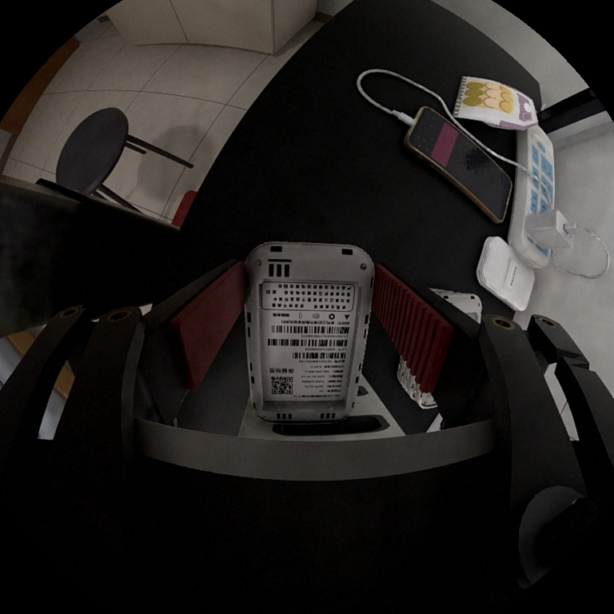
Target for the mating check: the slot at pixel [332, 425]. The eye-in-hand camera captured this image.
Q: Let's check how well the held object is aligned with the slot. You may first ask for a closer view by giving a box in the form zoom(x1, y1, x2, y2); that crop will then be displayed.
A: zoom(110, 200, 420, 510)
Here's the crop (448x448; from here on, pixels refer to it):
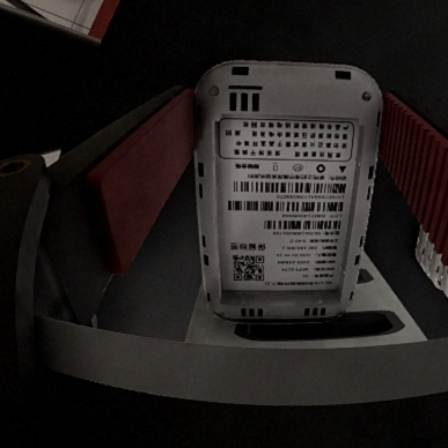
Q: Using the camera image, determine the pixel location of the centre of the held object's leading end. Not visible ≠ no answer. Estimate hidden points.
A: [278, 317]
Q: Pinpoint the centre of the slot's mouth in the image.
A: [321, 326]
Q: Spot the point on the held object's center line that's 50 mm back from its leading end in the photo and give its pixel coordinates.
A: [283, 223]
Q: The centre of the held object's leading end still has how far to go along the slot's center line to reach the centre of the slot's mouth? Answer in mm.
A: 4.2 mm
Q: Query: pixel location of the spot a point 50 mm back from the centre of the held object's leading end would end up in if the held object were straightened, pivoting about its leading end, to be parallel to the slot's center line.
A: [282, 213]
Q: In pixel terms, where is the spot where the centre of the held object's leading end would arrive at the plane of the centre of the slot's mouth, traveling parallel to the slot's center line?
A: [278, 325]
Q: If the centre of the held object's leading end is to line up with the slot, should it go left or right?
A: right
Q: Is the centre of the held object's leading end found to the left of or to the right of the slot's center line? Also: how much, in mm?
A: left, 19.7 mm
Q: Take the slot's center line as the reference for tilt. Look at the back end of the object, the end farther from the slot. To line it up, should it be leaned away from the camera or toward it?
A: Away
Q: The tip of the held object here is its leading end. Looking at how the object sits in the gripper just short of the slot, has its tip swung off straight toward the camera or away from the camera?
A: Its tip has swung 10.7° away from the camera.
